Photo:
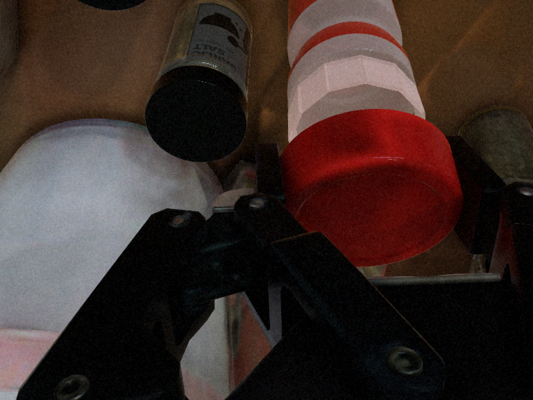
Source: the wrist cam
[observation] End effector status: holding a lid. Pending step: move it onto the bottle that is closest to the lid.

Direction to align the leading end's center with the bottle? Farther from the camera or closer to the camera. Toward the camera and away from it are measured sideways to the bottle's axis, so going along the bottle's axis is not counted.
farther

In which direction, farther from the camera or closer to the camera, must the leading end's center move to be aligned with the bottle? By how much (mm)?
farther, 3.9 mm
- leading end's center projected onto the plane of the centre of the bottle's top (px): (354, 131)

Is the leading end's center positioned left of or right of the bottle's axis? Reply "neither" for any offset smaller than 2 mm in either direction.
neither
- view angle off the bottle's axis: 39°
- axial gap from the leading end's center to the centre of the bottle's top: 21.2 mm
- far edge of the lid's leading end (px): (370, 221)
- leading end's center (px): (361, 172)
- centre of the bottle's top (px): (357, 140)
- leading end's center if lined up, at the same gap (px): (364, 181)

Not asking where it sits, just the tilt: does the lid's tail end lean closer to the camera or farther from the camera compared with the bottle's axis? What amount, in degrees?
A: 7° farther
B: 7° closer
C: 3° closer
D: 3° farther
A

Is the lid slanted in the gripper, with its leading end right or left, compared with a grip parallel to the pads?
right
